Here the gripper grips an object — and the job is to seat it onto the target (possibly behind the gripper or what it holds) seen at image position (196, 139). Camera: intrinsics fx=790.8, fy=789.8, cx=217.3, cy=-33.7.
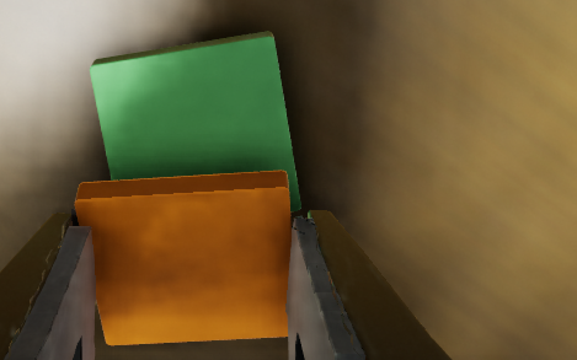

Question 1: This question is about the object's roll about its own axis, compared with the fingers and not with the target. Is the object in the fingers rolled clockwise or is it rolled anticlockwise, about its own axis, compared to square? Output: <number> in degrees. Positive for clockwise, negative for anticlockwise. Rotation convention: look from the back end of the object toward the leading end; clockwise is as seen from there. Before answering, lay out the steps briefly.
Across its leading end, its midline runs from [94, 257] to [292, 246]
Square in the fingers, that would run from [93, 249] to [292, 254]
So it's rolled about 6° anticlockwise
Answer: -6
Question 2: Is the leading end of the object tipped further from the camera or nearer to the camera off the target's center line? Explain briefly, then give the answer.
Leading end at [192, 251]
10 mm back along its center line: [189, 320]
If it were straight, that would be at [189, 297]
The difference has a component of 25.2 px further from the camera
At about 8.18 px/mm, that's 25.2 / 8.18 = 3.1 mm
Its back end leans asin(3.1 / 10) = 18° that way, so its leading end points nearer to the camera
Answer: Nearer
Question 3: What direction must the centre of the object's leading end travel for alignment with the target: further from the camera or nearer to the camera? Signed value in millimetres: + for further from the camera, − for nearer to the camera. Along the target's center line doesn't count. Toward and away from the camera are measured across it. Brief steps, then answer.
Leading end at [192, 251], target at [196, 139]
Gap along the axis ≈ 9.0 mm
Pushed straight on, it lands at [195, 217]
Its miss has a component of 78.0 px further from the camera
Scale that way ≈ 7.03 px/mm
Offset = 78.0 / 7.03 = 11.1 mm
Answer: -11.1
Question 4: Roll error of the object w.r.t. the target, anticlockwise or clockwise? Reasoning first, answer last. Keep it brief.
Across its leading end, its midline runs from [94, 257] to [292, 246]
Matched to the target, that would run from [96, 262] to [291, 240]
So it's rolled about 5° clockwise
Answer: Clockwise
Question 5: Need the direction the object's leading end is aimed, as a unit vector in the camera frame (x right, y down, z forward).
[0.01, -0.45, 0.89]
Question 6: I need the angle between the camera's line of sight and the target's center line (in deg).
21°
